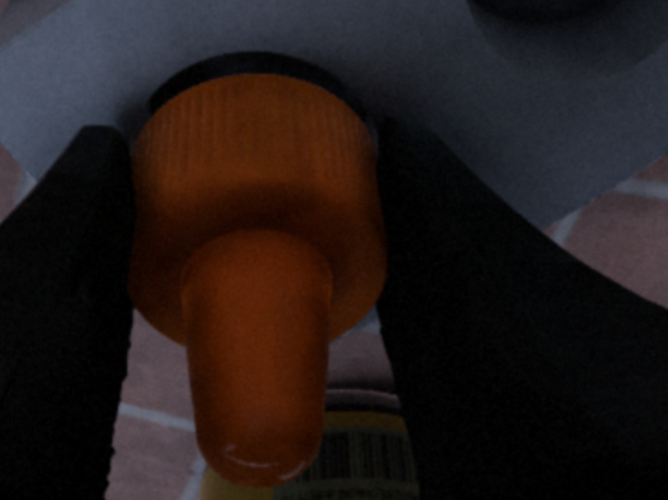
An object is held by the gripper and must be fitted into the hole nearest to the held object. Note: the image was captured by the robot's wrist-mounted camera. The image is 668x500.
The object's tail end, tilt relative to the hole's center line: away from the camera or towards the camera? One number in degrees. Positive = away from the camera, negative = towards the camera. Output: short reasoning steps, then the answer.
Leading end at [253, 173]
30 mm back along its center line: [260, 350]
If it were straight, that would be at [243, 323]
The difference has a component of 28.0 px away from the camera
At about 7.22 px/mm, that's 28.0 / 7.22 = 3.9 mm
Its tail end leans asin(3.9 / 30) = 7° that way, so its leading end points towards the camera
So: 7

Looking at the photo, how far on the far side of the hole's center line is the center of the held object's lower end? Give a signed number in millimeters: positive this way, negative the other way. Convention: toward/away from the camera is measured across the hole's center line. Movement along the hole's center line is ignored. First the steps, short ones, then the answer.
Leading end at [253, 173], hole at [254, 165]
Gap along the axis ≈ 2.3 mm
Pushed straight in, it lands at [254, 164]
Its miss has a component of 1.3 px towards the camera
Scale that way ≈ 6.57 px/mm
Offset = 1.3 / 6.57 = 0.2 mm
So: -0.2

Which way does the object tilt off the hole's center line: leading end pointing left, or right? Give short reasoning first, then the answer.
Leading end at [253, 173]
30 mm back along its center line: [260, 350]
If it were straight, that would be at [243, 323]
The difference has a component of 19.4 px right
At about 9.96 px/mm, that's 19.4 / 9.96 = 1.9 mm
Its tail end leans asin(1.9 / 30) = 4° that way, so its leading end points left
So: Left
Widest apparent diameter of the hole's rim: 252 px
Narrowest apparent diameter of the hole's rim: 213 px
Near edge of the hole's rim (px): [261, 51]
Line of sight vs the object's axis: 39°
